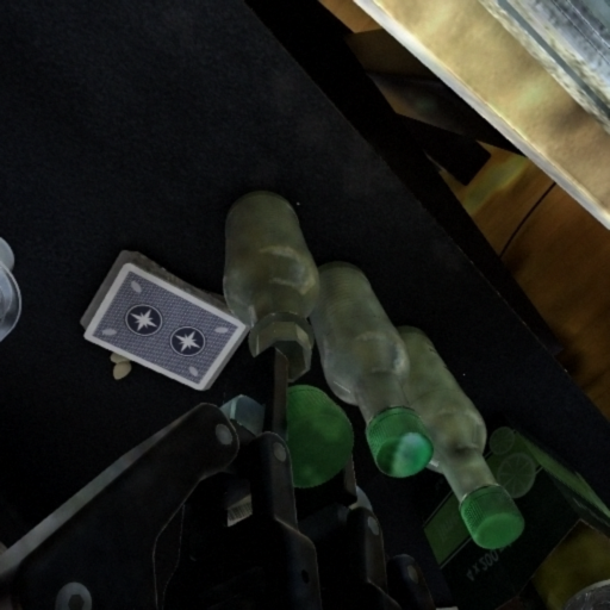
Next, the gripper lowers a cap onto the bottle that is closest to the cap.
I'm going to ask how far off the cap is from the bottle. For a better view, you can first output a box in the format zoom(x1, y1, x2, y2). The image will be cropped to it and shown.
zoom(200, 280, 400, 480)
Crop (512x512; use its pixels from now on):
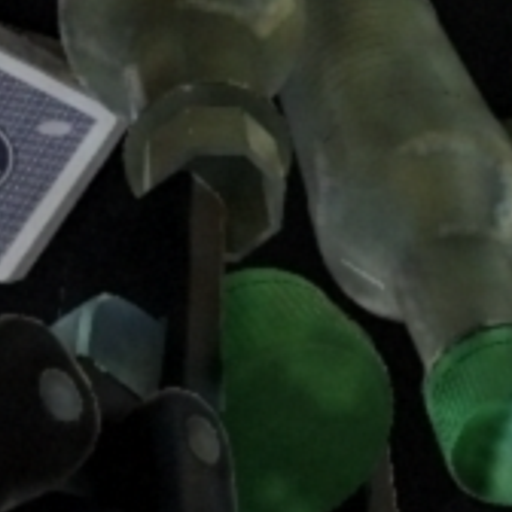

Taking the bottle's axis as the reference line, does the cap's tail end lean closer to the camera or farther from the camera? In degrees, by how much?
7.1° closer

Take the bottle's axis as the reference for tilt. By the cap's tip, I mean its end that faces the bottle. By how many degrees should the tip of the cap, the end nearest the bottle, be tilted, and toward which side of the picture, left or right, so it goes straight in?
15.4° to the right

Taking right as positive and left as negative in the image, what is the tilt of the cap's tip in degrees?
-15.4°
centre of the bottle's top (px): [216, 204]
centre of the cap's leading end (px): [244, 367]
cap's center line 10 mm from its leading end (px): [274, 408]
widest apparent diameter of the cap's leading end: 217 px
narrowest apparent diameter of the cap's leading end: 176 px
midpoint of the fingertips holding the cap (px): [229, 289]
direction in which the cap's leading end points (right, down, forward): [-0.37, -0.28, 0.89]
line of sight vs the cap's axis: 35.8°
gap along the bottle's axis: 37 mm
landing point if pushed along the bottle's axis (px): [215, 204]
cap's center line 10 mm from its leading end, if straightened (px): [253, 423]
